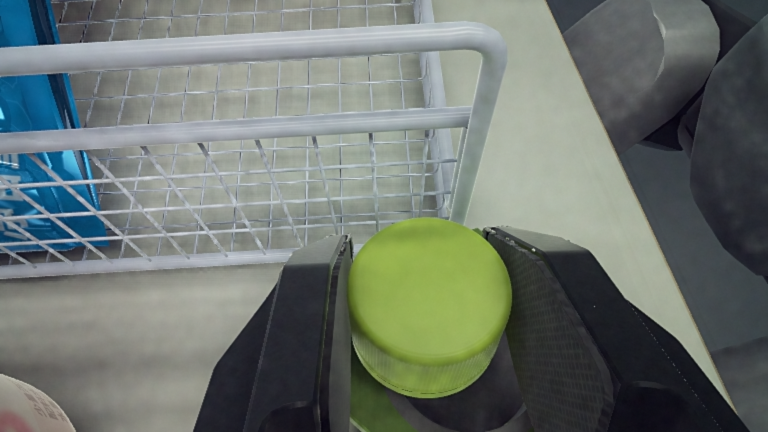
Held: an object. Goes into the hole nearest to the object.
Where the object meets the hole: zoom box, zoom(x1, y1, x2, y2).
zoom(210, 62, 580, 432)
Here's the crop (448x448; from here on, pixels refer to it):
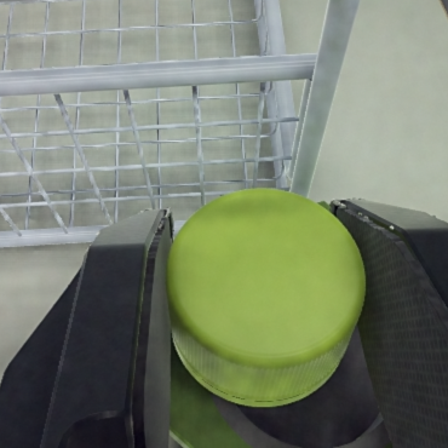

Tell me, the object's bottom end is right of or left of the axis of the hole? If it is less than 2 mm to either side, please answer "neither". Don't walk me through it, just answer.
Left

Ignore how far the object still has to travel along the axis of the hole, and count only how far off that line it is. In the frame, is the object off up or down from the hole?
up

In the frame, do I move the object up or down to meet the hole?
down

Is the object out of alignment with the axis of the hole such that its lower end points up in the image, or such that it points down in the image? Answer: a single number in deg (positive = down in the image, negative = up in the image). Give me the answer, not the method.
8
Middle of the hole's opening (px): (310, 348)
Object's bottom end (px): (258, 317)
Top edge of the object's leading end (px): (255, 241)
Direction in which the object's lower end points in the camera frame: [0.01, 0.58, 0.81]
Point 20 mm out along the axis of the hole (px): (328, 316)

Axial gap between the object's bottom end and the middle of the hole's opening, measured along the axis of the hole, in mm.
Hard to tell from nearly end-on: probably 1 to 13 mm. A side view would settle it.
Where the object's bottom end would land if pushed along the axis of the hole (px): (257, 325)
